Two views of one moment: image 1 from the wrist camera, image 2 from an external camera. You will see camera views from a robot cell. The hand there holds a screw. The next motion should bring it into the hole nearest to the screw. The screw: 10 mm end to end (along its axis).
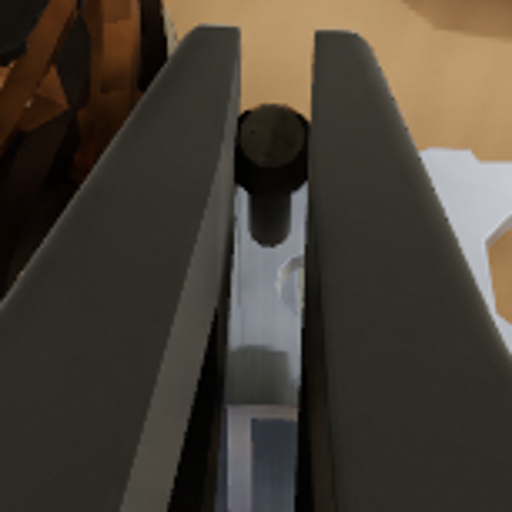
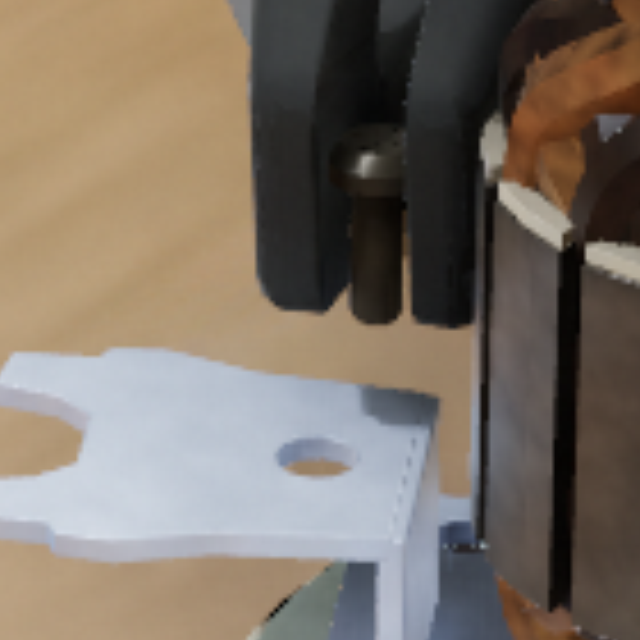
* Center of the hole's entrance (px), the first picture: [310, 284]
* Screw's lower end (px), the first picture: [269, 230]
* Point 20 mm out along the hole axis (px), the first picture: [313, 73]
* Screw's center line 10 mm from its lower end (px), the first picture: [271, 135]
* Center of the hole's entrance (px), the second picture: [317, 456]
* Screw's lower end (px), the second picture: [376, 317]
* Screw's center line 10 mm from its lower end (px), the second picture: [379, 138]
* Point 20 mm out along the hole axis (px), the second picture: [322, 114]
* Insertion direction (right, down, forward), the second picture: [-0.01, 0.85, 0.53]
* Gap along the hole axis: 8 mm
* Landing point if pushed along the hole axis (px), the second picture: [373, 446]
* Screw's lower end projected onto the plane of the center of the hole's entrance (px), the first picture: [270, 307]
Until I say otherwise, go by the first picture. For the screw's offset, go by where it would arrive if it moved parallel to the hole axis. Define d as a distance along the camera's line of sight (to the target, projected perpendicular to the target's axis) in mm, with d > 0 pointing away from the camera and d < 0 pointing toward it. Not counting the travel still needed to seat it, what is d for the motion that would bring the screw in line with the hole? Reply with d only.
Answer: 2
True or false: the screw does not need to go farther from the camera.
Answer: False
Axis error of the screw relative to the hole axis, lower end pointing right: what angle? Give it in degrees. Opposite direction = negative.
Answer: -1
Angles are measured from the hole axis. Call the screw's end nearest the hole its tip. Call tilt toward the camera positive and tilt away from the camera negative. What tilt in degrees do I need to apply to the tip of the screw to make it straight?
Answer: +5°
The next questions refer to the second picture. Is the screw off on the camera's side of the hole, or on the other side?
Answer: the other side
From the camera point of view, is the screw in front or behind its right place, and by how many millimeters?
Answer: Behind, 1 mm
